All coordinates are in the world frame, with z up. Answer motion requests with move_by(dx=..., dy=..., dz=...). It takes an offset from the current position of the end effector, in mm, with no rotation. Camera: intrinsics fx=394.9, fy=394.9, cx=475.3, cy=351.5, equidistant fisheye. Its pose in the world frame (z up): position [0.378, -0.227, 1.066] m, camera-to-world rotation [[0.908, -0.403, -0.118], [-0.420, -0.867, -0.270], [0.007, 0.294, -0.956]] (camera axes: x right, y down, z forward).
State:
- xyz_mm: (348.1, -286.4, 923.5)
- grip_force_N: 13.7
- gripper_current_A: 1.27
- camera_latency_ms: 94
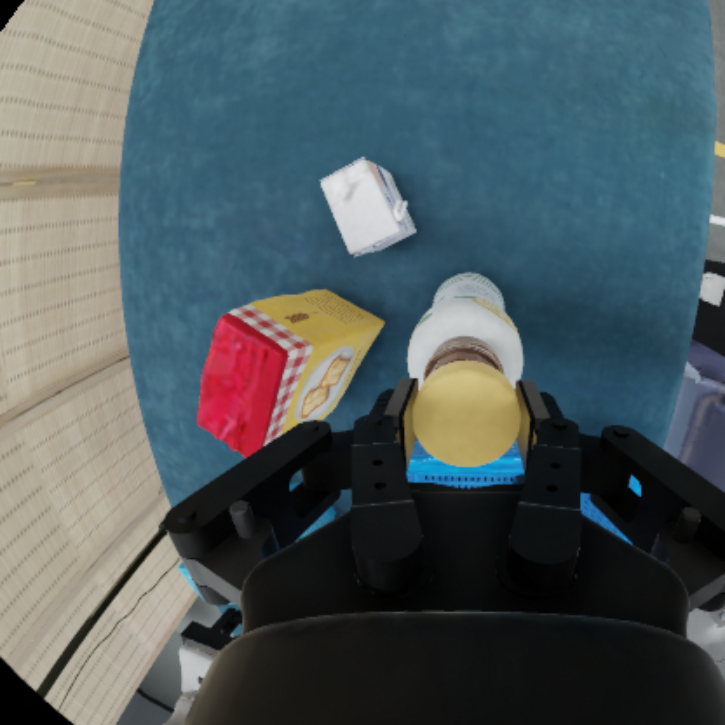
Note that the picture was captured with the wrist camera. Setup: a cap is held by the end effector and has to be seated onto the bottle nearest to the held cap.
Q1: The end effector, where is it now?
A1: (348.1, -286.4, 923.5)
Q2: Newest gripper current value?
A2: 1.27 A
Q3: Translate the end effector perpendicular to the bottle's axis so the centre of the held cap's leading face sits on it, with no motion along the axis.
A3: move_by(dx=-2.9, dy=-2.0, dz=0.0)
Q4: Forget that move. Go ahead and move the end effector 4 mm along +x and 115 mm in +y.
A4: move_by(dx=4.0, dy=115.0, dz=0.0)
